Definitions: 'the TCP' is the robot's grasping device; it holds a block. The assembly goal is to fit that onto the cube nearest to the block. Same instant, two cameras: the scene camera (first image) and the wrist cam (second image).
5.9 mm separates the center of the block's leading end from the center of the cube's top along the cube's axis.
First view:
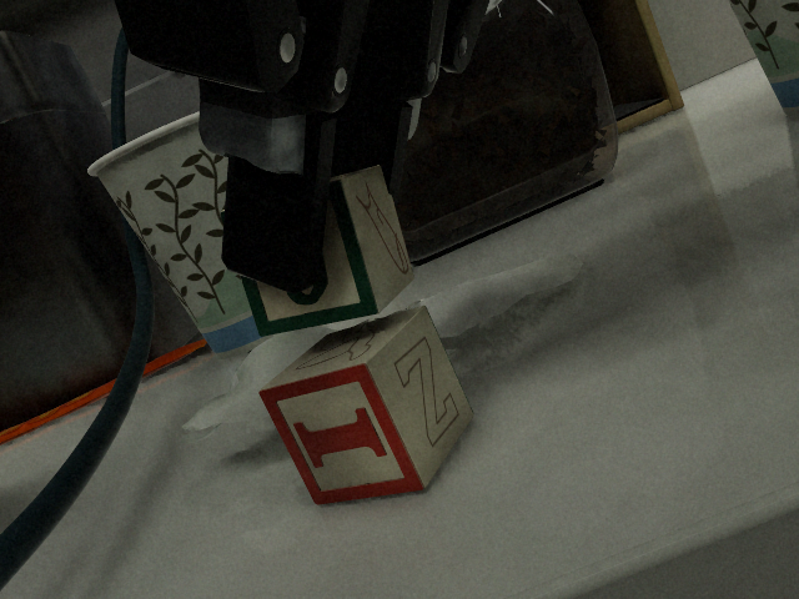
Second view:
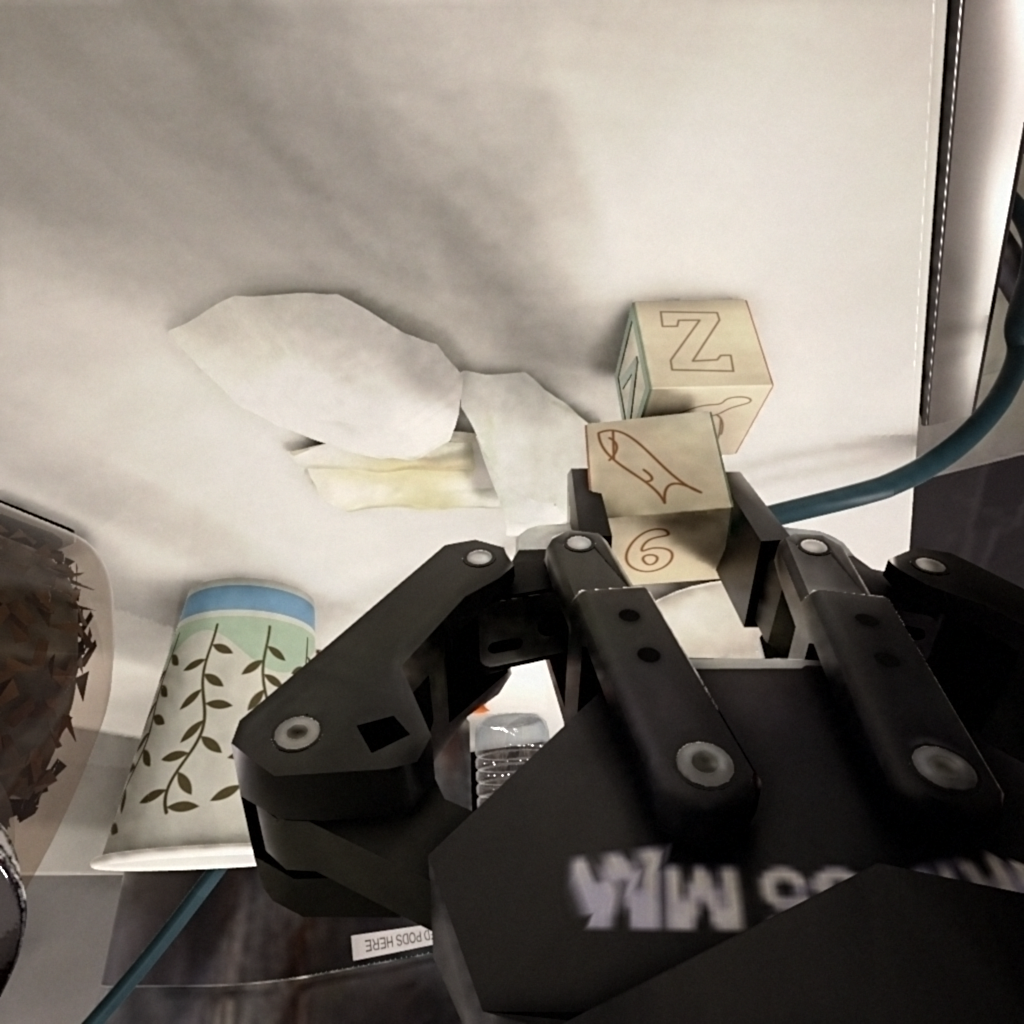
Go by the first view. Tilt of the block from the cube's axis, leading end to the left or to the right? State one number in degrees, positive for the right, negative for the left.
-9
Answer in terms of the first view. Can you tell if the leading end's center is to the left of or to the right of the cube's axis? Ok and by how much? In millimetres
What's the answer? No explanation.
3.4 mm right
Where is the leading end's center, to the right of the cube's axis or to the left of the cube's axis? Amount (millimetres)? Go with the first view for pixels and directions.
3.4 mm right
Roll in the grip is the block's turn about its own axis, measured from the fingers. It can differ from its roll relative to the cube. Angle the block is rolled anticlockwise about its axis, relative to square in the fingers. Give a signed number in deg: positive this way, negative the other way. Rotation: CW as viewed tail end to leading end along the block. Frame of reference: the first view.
+10
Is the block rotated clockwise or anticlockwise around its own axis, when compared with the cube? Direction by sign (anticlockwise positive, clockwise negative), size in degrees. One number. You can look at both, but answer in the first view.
+11
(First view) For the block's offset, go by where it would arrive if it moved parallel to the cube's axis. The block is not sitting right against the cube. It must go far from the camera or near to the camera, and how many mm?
Near to the camera, by 13.3 mm.
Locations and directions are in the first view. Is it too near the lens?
No
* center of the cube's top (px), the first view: (343, 346)
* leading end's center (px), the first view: (341, 307)
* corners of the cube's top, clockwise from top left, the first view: (255, 391), (327, 333), (426, 303), (364, 362)
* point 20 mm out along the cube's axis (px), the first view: (304, 265)
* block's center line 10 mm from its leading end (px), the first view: (329, 267)
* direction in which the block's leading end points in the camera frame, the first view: [0.26, 0.94, 0.20]
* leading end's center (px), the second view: (647, 456)
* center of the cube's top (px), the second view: (696, 424)
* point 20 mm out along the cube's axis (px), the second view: (711, 490)
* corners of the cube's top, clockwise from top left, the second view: (649, 388), (775, 385), (736, 455), (627, 459)
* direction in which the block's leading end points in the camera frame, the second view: [0.02, -0.80, 0.61]
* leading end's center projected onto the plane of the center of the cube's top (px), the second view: (644, 438)
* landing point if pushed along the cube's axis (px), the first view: (351, 328)
